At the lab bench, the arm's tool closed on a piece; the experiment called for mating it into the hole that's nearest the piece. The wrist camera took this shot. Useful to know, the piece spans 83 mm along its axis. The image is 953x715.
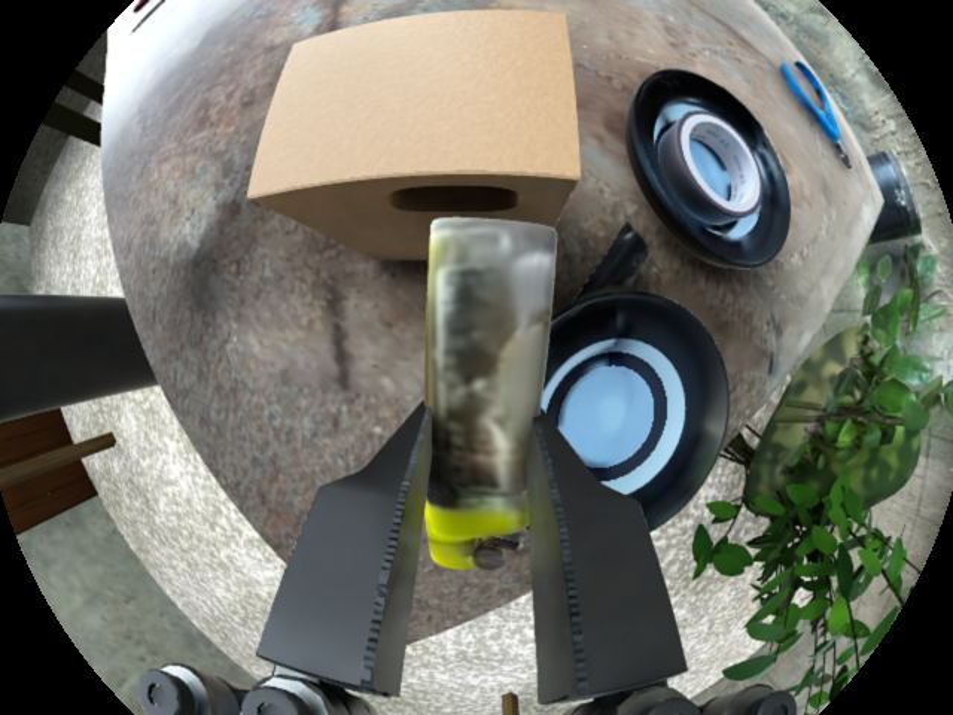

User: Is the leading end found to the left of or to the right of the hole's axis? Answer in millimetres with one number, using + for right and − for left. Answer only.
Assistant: 8.2
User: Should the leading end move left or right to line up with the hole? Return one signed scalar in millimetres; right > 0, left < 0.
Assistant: -8.2
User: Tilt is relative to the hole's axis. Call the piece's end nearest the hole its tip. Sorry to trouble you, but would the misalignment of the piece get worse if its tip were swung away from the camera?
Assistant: No
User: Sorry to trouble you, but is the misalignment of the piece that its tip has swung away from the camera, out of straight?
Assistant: No
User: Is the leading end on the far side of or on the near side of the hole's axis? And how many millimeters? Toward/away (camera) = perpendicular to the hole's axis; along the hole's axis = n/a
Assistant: Near side, 2.6 mm
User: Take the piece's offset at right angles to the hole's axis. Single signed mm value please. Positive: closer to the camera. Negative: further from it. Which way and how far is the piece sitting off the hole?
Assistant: 2.6
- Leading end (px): (492, 221)
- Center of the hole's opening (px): (452, 199)
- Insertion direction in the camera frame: [0.05, -1.00, -0.09]
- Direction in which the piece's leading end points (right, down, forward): [0.05, -0.97, -0.23]
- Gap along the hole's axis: 5.2 mm
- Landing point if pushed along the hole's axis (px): (493, 197)
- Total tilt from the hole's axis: 8°
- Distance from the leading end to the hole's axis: 8.6 mm
